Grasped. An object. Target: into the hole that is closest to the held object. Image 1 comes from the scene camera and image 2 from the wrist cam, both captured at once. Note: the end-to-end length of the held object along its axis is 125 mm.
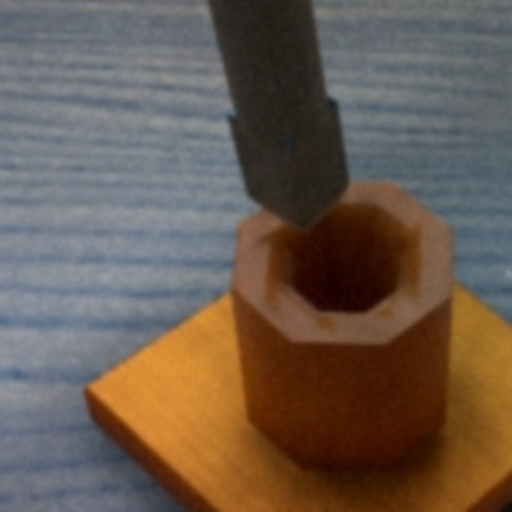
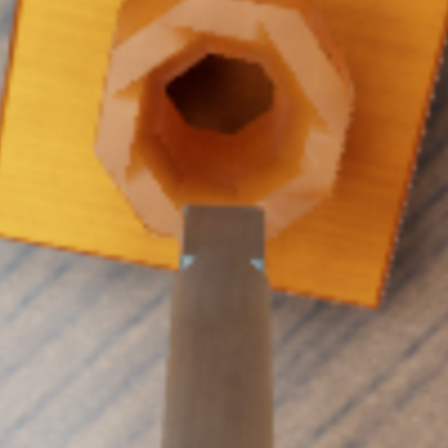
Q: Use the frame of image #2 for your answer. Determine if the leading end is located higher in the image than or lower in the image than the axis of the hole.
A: Lower
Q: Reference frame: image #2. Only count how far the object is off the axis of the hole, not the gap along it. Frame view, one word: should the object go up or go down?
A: up
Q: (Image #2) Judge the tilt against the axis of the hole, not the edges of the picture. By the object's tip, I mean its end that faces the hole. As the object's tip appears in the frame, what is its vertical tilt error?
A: Tip tilted up
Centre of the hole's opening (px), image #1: (345, 257)
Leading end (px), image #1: (302, 204)
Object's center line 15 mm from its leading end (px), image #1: (283, 113)
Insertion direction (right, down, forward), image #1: [-0.13, 0.61, 0.78]
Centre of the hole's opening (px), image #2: (222, 124)
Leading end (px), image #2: (222, 233)
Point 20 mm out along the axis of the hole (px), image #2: (223, 171)
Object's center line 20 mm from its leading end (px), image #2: (220, 315)
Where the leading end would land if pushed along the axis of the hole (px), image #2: (221, 192)
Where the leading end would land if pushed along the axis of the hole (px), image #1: (308, 295)
